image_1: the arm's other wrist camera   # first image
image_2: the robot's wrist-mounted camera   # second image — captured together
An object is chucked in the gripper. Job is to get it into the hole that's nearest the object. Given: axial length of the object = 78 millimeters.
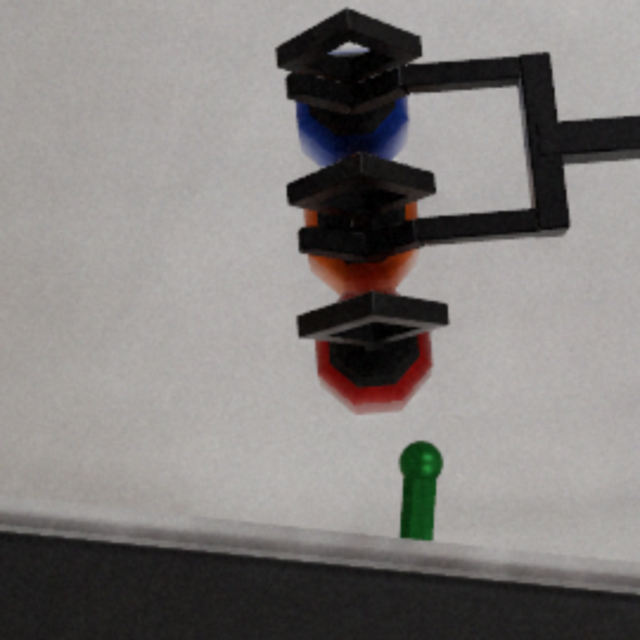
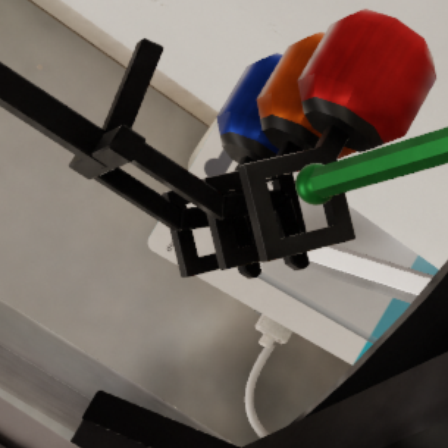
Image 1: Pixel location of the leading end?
(422, 441)

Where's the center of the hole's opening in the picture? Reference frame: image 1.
(362, 199)

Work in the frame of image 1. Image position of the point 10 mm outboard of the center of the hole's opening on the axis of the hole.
(369, 275)

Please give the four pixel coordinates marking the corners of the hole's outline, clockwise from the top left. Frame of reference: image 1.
(315, 203), (362, 184), (409, 196), (362, 213)

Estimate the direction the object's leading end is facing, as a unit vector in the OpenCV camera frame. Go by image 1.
[0.07, -1.00, 0.00]

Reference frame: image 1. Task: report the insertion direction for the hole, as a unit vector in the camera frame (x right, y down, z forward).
[-0.09, -0.98, 0.17]

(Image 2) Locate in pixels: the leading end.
(304, 187)

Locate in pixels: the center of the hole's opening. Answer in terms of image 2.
(258, 213)

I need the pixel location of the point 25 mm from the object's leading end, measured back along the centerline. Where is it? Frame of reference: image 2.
(423, 152)

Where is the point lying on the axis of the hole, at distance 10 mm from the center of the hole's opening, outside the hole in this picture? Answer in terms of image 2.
(282, 206)

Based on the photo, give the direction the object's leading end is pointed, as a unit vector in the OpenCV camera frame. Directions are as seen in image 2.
[-0.65, 0.20, 0.74]

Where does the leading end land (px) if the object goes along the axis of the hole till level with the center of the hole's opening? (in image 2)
(224, 210)

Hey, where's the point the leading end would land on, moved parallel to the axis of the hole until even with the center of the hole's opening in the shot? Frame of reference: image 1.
(398, 190)

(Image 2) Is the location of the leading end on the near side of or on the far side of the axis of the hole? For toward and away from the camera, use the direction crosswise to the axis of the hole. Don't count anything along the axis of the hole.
Near side

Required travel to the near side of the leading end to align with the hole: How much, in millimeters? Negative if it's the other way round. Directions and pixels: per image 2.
-5

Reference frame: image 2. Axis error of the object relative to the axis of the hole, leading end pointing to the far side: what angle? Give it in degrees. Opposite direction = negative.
-13

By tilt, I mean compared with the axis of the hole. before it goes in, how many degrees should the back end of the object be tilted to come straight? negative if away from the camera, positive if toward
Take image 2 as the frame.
+13°

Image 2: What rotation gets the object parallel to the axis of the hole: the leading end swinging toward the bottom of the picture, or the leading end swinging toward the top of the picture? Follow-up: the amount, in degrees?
0 degrees

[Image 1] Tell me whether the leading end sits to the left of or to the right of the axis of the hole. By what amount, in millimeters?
Right, 5 mm

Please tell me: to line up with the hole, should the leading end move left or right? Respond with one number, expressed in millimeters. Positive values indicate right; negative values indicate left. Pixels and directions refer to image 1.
-5
